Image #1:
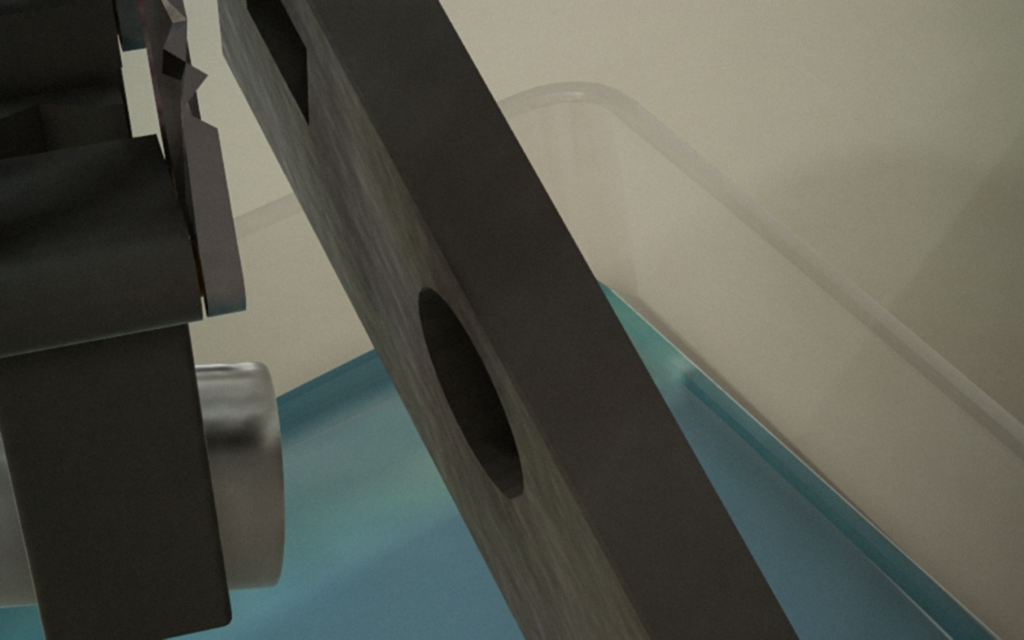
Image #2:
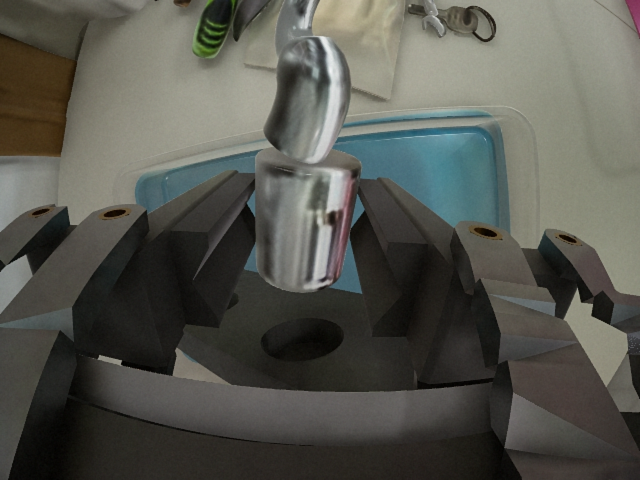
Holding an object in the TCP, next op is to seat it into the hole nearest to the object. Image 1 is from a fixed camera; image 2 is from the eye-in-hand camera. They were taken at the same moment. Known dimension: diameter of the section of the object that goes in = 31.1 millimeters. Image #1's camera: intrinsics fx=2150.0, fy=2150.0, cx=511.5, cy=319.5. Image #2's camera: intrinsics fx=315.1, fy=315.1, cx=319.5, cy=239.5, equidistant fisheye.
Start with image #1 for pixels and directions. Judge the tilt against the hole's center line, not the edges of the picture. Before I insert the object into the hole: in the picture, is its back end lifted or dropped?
Lifted

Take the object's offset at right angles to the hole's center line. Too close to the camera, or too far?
Too far.

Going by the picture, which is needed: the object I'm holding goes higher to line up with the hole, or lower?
lower

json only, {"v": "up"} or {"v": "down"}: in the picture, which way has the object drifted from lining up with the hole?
{"v": "up"}

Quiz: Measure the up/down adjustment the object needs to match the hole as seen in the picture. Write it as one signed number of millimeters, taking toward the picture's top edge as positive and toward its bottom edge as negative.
-1.0 mm
